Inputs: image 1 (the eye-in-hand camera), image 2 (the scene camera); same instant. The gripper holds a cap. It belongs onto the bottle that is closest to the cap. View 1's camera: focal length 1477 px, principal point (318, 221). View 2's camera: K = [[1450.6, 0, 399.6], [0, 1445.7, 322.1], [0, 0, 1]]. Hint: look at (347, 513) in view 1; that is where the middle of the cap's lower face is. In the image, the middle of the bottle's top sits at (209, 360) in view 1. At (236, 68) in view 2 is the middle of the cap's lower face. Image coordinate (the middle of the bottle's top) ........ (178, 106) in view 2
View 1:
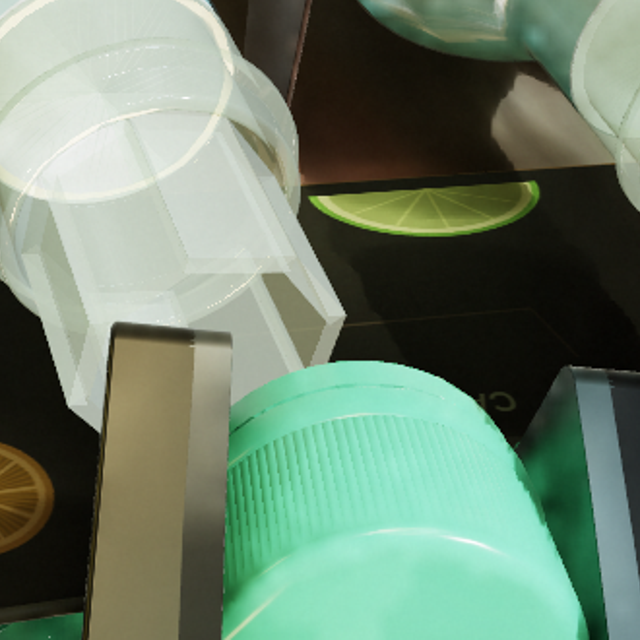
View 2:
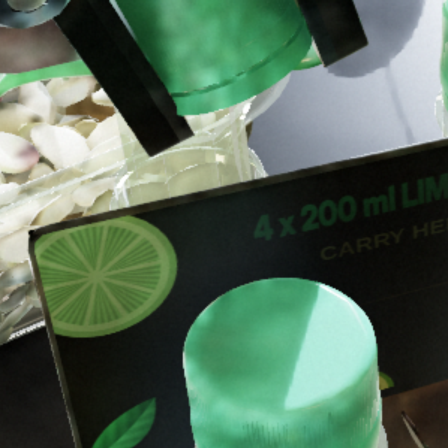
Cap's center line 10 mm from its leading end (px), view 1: (367, 603)
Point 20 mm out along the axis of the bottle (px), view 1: (305, 592)
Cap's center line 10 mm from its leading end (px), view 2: (206, 9)
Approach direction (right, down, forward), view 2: [0.01, 0.68, 0.73]
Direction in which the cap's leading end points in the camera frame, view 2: [0.36, 0.75, 0.56]
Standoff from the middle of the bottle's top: 0.0097 m
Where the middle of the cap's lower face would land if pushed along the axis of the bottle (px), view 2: (242, 120)
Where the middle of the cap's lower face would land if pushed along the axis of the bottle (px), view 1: (301, 412)
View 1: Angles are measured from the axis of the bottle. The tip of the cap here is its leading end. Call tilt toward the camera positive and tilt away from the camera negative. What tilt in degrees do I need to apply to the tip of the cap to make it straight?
+21.7°
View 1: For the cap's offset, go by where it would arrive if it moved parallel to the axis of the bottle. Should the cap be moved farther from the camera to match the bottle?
No
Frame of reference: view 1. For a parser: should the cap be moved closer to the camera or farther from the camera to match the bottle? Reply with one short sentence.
It should be moved closer to the camera.
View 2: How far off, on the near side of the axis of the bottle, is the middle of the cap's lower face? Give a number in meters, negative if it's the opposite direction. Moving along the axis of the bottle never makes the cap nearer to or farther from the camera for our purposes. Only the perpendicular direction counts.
0.0051
